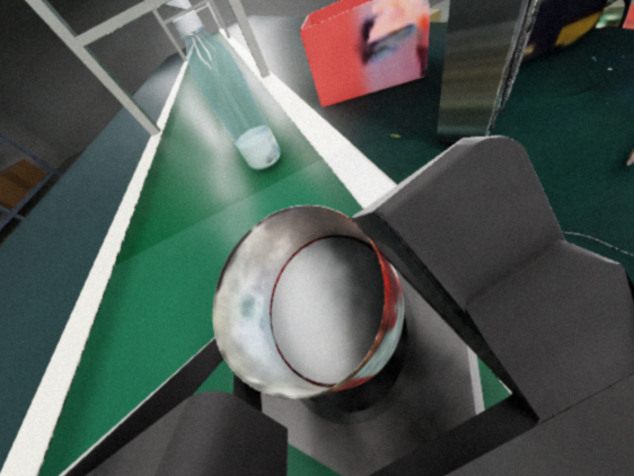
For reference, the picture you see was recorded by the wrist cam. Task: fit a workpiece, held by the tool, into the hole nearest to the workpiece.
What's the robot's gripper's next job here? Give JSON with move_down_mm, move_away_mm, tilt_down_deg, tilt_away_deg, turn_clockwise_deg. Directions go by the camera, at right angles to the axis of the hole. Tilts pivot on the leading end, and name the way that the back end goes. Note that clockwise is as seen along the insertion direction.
{"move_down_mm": 10.9, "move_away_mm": 1.1, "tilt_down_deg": -1, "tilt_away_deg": 7, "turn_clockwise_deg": 0}
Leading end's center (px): [327, 300]
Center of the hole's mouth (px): [335, 324]
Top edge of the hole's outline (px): [353, 258]
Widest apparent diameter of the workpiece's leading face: 155 px
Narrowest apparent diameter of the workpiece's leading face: 133 px
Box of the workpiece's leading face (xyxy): [270, 235, 404, 389]
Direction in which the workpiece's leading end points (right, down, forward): [0.52, 0.43, 0.74]
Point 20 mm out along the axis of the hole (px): [315, 318]
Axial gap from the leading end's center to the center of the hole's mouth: 16.2 mm
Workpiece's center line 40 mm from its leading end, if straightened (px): [278, 280]
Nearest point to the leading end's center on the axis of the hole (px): [319, 319]
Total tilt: 8 degrees
